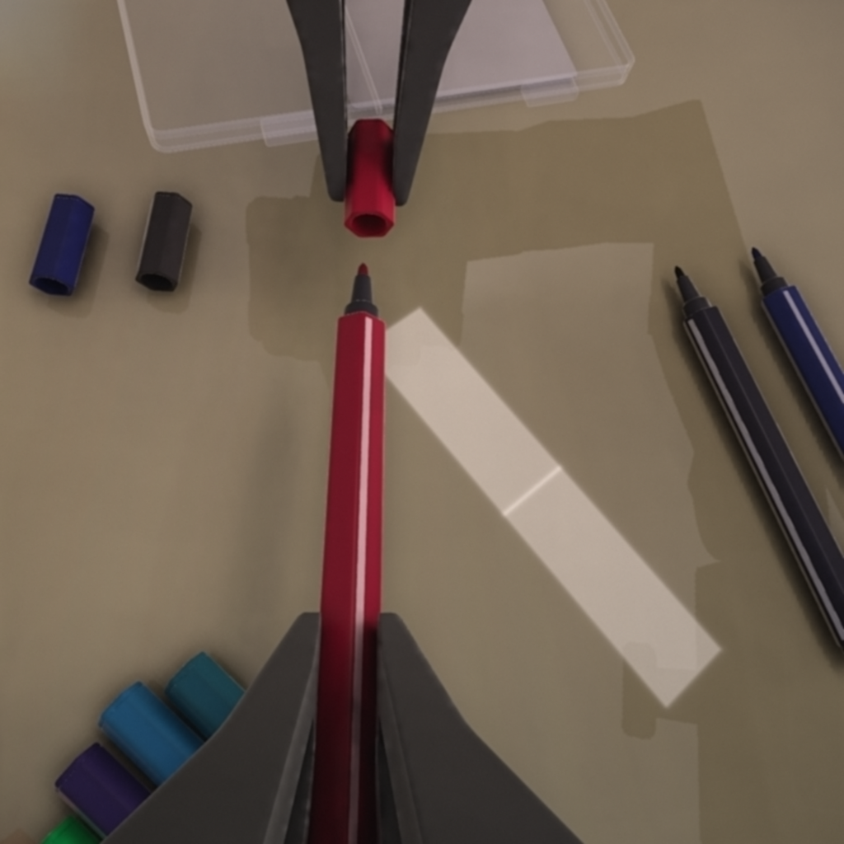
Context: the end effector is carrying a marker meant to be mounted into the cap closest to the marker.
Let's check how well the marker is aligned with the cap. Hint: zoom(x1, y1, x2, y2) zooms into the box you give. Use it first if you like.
zoom(220, 180, 470, 430)
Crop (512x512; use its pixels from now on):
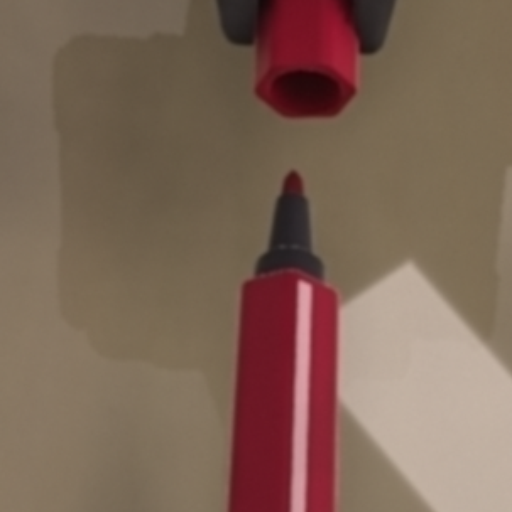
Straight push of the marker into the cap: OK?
Not yet. Swing the marker's rear end 10° to the far side, pivoting on its leading end. Move the marker 3 mm to the far side. Then slide it straight in.
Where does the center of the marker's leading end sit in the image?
[293, 170]
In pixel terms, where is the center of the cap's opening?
[305, 93]
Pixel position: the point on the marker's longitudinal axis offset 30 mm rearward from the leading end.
[284, 405]
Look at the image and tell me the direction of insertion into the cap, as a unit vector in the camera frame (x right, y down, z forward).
[0.00, -0.95, 0.32]
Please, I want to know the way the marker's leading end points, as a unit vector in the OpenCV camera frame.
[-0.02, -0.87, 0.49]
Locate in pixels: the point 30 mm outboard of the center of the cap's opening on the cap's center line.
[299, 336]
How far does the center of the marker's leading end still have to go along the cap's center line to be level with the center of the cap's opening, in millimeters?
12 mm
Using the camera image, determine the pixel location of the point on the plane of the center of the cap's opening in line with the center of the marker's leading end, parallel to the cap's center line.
[296, 78]
